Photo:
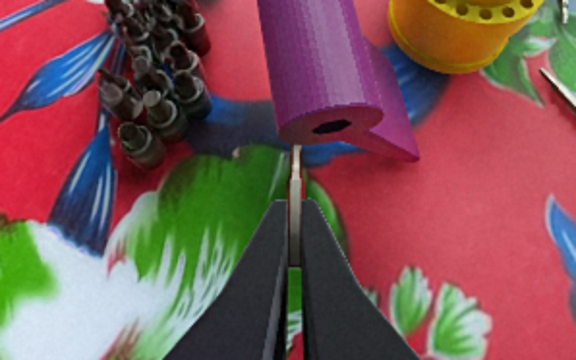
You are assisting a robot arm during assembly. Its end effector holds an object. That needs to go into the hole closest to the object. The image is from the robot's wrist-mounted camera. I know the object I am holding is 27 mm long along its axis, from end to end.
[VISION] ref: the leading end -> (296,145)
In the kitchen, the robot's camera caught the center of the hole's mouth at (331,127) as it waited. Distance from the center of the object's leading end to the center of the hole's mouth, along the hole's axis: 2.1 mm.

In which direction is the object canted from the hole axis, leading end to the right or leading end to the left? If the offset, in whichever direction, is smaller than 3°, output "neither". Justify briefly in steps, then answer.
Leading end at (296,145)
20 mm back along its center line: (295,233)
If it were straight, that would be at (311,232)
The difference has a component of 16.1 px to the left
At about 4.5 px/mm, that's 16.1 / 4.5 = 3.6 mm
Its tail end leans asin(3.6 / 20) = 10° that way, so its leading end points to the right
Answer: right
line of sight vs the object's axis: 71°
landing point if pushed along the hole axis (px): (294,136)
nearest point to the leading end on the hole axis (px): (333,135)
